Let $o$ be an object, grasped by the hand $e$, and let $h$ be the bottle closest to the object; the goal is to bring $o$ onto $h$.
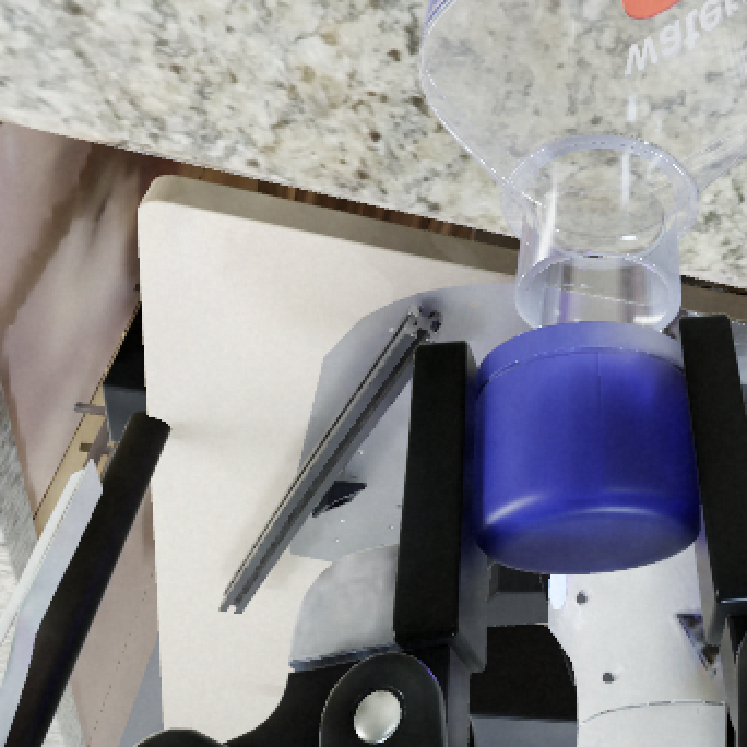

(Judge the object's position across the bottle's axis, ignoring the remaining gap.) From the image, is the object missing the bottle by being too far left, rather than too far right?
Yes
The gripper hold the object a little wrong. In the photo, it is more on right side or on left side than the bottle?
Left side
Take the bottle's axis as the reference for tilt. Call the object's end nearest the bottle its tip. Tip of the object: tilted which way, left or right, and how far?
4° to the left
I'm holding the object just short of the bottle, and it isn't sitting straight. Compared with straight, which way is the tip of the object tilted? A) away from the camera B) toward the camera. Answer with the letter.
B
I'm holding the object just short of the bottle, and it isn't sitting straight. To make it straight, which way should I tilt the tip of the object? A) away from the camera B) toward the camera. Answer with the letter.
A
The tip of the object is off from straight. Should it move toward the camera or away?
away
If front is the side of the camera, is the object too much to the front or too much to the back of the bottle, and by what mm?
Too much to the back, 1 mm.
